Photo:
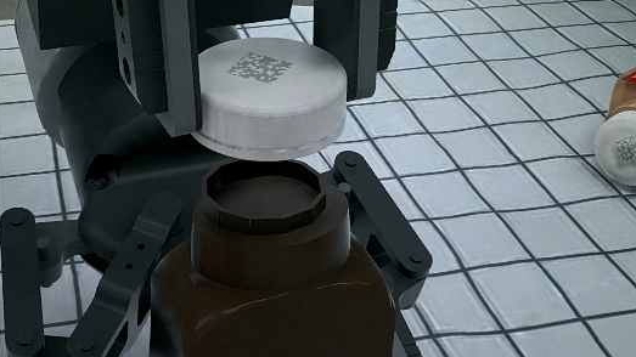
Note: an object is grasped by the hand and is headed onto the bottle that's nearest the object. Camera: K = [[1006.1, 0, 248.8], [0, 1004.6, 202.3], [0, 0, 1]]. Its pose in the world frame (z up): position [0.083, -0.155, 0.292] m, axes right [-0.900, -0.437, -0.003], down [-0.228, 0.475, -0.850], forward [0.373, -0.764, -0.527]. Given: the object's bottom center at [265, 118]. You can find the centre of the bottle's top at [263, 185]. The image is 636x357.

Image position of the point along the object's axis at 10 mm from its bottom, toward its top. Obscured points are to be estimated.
[266, 81]
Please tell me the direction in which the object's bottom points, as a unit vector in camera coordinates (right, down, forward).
[-0.01, 0.81, 0.58]
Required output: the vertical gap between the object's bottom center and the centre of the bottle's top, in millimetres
23.3 mm
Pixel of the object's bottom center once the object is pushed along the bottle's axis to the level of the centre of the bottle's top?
[264, 200]
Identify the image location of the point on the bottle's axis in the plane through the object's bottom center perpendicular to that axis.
[263, 104]
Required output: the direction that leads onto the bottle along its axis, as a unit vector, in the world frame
[0.00, 0.00, -1.00]
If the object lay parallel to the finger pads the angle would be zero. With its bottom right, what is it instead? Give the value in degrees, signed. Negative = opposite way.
0
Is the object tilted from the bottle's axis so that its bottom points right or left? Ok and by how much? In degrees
Left, 1 degree
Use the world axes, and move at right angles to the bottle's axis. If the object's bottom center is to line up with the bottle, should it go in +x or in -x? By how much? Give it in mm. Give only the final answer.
+x, 3.6 mm
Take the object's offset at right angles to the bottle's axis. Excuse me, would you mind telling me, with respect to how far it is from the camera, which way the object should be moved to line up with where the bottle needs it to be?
Farther from the camera
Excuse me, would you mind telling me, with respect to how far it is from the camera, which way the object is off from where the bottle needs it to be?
Too near the camera
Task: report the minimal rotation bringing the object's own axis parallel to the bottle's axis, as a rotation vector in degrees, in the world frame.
[3, 2, 0]
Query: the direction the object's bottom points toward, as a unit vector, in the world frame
[0.04, -0.05, -1.00]
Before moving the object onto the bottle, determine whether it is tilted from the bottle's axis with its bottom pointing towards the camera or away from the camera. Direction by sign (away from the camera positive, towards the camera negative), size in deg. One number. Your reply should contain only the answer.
4
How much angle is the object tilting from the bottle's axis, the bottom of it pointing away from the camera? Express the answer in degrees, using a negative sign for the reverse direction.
4
